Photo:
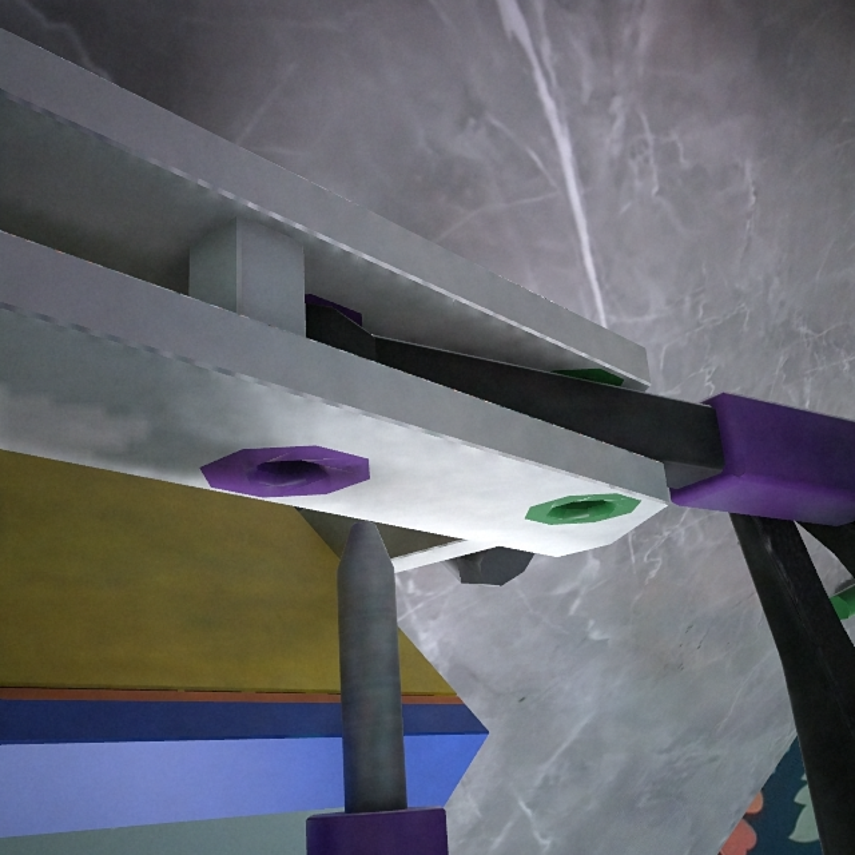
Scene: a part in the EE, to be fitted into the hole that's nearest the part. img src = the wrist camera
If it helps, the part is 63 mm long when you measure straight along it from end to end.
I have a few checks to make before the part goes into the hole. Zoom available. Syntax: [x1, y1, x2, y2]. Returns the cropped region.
[150, 340, 600, 790]
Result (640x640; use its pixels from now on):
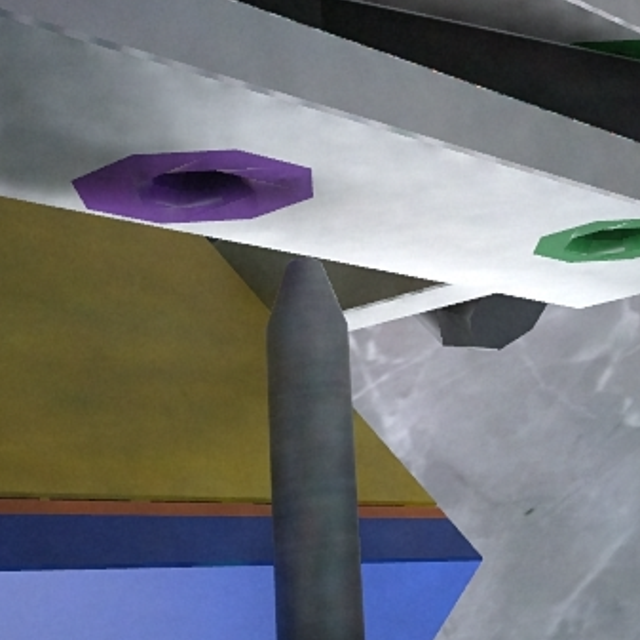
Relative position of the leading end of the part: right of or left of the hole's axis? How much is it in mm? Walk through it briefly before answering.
Leading end at (303, 260), hole at (196, 189)
Gap along the axis ≈ 5.2 mm
Pushed straight in, it lands at (300, 192)
Its miss has a component of 104.2 px right
Scale that way ≈ 13.58 px/mm
Offset = 104.2 / 13.58 = 7.7 mm
=> Right, 7.7 mm
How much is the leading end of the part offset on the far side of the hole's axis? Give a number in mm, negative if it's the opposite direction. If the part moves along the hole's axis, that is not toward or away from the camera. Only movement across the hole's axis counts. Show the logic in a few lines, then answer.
Leading end at (303, 260), hole at (196, 189)
Gap along the axis ≈ 5.2 mm
Pushed straight in, it lands at (300, 192)
Its miss has a component of 7.3 px away from the camera
Scale that way ≈ 4.05 px/mm
Offset = 7.3 / 4.05 = 1.8 mm
=> 1.8
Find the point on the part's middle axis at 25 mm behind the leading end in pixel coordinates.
(319, 620)
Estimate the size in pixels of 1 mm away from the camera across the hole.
4.2
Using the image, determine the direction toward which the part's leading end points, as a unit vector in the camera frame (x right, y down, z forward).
[-0.06, -0.94, 0.33]
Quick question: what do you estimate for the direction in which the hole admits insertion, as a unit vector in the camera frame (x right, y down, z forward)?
[-0.07, -0.94, 0.34]
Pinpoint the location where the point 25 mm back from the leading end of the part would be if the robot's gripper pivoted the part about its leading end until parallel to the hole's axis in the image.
(320, 620)
